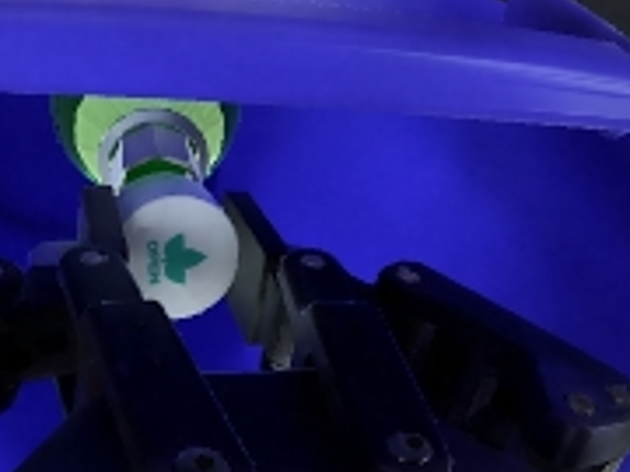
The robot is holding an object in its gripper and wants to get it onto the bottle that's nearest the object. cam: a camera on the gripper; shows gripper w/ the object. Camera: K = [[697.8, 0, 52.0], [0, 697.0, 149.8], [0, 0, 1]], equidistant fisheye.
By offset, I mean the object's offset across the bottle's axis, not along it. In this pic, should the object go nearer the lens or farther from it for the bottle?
Nearer
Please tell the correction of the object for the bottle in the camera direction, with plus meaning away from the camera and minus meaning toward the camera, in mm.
-2.3 mm
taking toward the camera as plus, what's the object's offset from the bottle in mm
-2.3 mm
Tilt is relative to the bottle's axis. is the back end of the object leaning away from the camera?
no
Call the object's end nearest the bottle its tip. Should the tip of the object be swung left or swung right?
It should be swung right.
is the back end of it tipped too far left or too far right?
right
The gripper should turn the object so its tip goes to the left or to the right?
So the tip goes to the right.
